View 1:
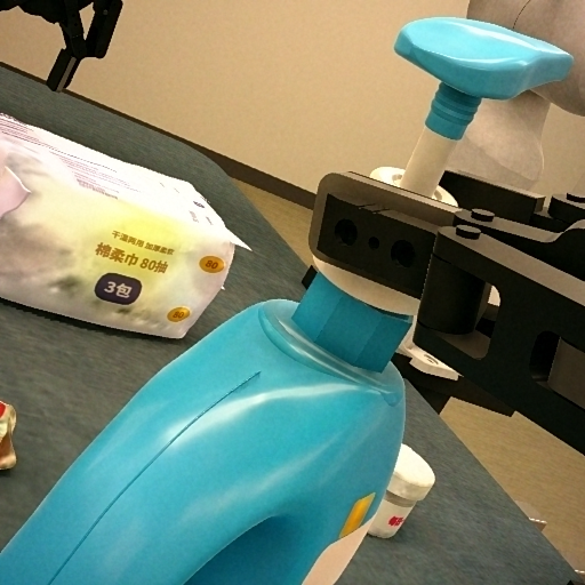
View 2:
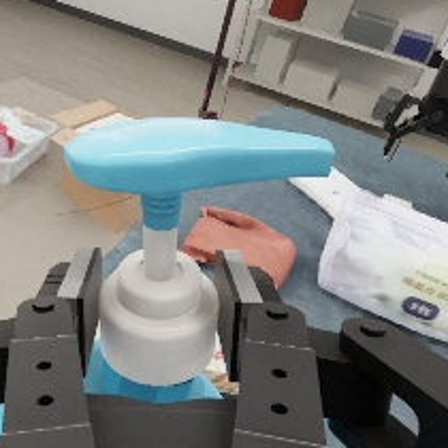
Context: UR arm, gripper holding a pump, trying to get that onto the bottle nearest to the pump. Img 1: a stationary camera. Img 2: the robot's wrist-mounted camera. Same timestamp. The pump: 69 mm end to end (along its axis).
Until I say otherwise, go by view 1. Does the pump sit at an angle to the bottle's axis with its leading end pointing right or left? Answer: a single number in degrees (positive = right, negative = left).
6

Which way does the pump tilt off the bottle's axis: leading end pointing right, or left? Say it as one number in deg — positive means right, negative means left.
6

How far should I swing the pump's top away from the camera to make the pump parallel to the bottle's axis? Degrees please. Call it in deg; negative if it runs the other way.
10
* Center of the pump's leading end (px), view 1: [375, 277]
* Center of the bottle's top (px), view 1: [368, 291]
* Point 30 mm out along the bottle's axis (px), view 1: [427, 194]
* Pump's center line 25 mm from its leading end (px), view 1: [413, 194]
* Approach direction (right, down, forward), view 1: [-0.49, 0.83, 0.27]
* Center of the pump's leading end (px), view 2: [157, 339]
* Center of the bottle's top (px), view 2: [155, 350]
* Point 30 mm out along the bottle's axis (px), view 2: [178, 277]
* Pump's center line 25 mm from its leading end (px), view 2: [159, 275]
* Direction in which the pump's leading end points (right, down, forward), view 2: [0.01, 0.86, 0.51]
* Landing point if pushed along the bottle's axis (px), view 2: [154, 349]
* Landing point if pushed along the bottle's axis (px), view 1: [367, 291]
